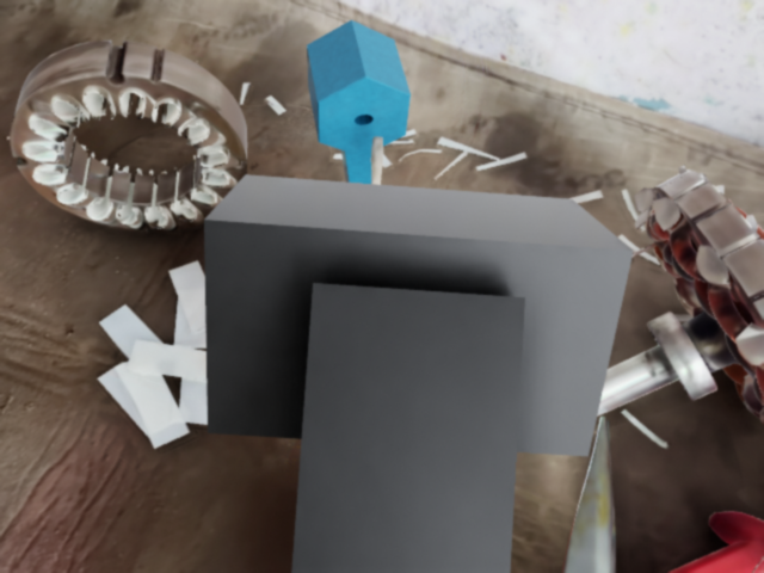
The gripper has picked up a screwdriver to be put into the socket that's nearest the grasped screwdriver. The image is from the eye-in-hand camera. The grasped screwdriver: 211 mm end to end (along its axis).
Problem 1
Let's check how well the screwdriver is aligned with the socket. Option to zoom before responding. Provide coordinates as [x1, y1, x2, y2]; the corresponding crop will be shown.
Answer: [300, 80, 420, 200]
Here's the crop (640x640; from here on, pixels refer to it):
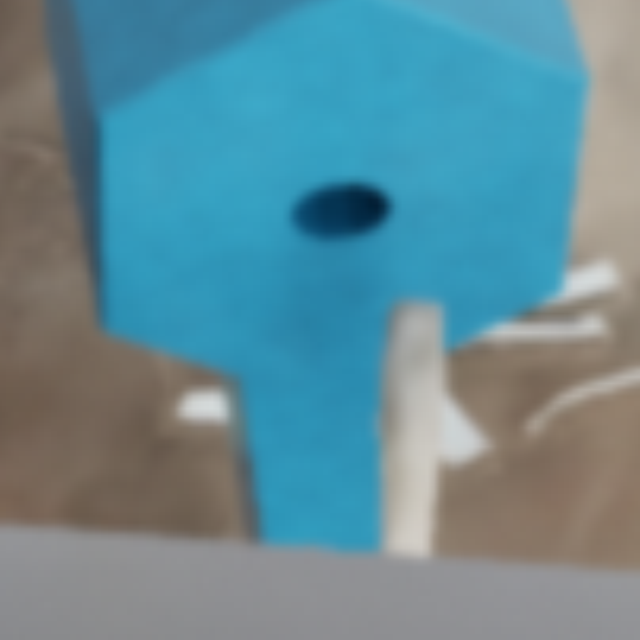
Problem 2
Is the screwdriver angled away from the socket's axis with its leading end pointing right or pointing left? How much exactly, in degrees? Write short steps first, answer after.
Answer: Leading end at (416, 302)
10 mm back along its center line: (411, 404)
If it were straight, that would be at (440, 400)
The difference has a component of 28.8 px left
At about 13.85 px/mm, that's 28.8 / 13.85 = 2.1 mm
Its rear end leans asin(2.1 / 10) = 12° that way, so its leading end points right
So: 12° right
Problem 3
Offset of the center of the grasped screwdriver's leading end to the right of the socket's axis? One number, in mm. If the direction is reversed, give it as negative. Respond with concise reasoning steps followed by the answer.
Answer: Leading end at (416, 302), socket at (340, 211)
Gap along the axis ≈ 9.6 mm
Pushed straight in, it lands at (393, 212)
Its miss has a component of 51.2 px right
Scale that way ≈ 13.34 px/mm
Offset = 51.2 / 13.34 = 3.8 mm
So: 3.8
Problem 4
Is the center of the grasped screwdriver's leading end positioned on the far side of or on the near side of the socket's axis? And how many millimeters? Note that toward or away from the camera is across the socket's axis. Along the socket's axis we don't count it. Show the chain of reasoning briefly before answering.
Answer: Leading end at (416, 302), socket at (340, 211)
Gap along the axis ≈ 9.6 mm
Pushed straight in, it lands at (393, 212)
Its miss has a component of 14.0 px to the far side
Scale that way ≈ 9.9 px/mm
Offset = 14.0 / 9.9 = 1.4 mm
So: 1.4 mm to the far side
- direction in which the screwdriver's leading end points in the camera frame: [0.03, -0.85, 0.52]
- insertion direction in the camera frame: [-0.18, -0.83, 0.54]
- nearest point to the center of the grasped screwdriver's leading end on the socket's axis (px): (362, 302)
